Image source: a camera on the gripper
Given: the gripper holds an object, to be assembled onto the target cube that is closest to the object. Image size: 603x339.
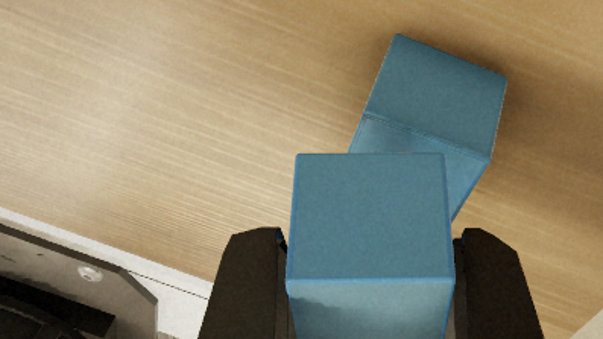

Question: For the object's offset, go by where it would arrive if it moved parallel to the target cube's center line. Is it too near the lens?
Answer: Yes
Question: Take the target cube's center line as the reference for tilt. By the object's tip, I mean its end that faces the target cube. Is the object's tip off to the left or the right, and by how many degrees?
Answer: The left, 15°
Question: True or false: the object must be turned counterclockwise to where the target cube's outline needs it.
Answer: False
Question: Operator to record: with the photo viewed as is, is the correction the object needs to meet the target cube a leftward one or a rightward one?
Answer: Rightward
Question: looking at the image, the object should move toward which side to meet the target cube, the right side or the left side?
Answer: the right side
